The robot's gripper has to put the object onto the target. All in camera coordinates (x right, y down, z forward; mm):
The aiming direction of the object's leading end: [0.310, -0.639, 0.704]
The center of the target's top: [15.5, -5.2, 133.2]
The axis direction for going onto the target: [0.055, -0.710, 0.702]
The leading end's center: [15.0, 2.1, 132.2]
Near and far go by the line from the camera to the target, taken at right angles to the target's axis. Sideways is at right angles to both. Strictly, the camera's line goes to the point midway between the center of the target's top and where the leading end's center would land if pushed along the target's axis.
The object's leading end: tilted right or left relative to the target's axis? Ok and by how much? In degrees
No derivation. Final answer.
right, 15°

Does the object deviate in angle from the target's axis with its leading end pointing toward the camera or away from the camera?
away

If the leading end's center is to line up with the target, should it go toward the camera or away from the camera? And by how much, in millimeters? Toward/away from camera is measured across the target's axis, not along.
toward, 4 mm

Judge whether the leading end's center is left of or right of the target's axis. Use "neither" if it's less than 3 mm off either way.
neither
